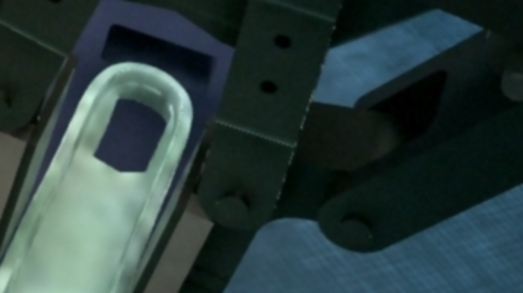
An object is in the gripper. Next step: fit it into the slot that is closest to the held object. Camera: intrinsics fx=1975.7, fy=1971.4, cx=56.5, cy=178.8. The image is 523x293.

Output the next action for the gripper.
Swing the object's back end 5.9° right and 4.0° closer to the camera, pivoting on its leading end. Shift the object 4.0 mm closer to the camera. Then guide it straight in.
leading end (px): (151, 80)
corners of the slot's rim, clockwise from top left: (112, 22), (220, 58), (205, 94), (98, 59)
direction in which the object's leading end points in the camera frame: [0.28, -0.62, 0.73]
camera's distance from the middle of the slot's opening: 38.5 cm
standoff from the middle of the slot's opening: 2.1 mm
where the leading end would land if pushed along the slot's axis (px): (152, 74)
